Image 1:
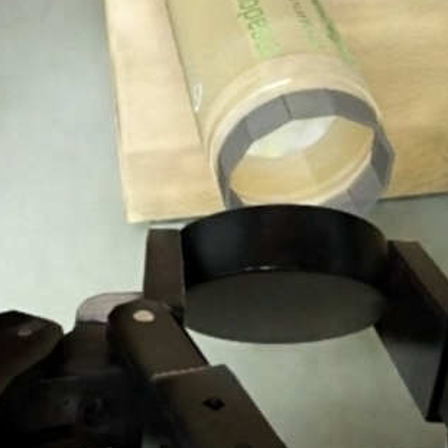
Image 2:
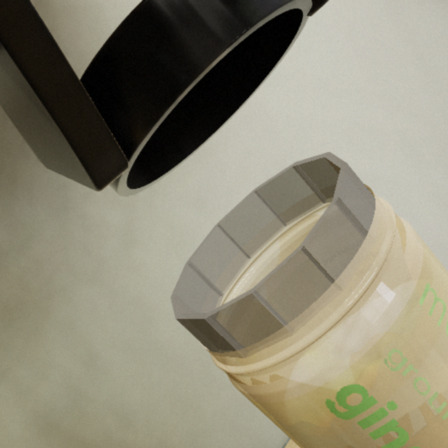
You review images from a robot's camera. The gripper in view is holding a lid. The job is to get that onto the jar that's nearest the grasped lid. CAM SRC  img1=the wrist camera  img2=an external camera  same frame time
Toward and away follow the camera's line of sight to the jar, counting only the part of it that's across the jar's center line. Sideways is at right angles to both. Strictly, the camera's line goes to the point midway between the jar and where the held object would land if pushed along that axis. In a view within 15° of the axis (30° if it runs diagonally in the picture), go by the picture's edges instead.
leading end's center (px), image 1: (275, 252)
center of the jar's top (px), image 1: (308, 181)
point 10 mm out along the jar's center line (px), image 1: (319, 209)
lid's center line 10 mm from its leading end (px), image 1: (276, 294)
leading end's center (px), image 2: (215, 103)
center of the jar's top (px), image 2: (253, 234)
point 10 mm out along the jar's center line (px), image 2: (218, 195)
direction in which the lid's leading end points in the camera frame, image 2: [0.69, 0.72, 0.05]
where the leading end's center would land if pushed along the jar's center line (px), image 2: (286, 186)
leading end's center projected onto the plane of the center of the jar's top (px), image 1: (256, 191)

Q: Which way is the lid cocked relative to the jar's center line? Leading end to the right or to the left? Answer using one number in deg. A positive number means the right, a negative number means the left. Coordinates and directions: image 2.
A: 1.4

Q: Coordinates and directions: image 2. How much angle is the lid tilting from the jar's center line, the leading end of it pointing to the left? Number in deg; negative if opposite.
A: -1.4

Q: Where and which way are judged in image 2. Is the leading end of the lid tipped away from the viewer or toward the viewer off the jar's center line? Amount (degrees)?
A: toward, 21.4°

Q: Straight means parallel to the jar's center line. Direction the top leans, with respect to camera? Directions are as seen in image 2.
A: Away from the camera.

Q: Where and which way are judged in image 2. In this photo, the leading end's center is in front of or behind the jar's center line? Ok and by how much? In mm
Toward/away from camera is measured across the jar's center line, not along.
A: behind, 8 mm

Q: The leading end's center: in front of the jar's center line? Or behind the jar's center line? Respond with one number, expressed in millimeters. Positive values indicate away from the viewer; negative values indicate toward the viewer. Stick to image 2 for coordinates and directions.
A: 8

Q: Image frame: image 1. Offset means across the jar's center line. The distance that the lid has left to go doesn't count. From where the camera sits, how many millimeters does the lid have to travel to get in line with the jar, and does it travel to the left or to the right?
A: 13 mm, to the right
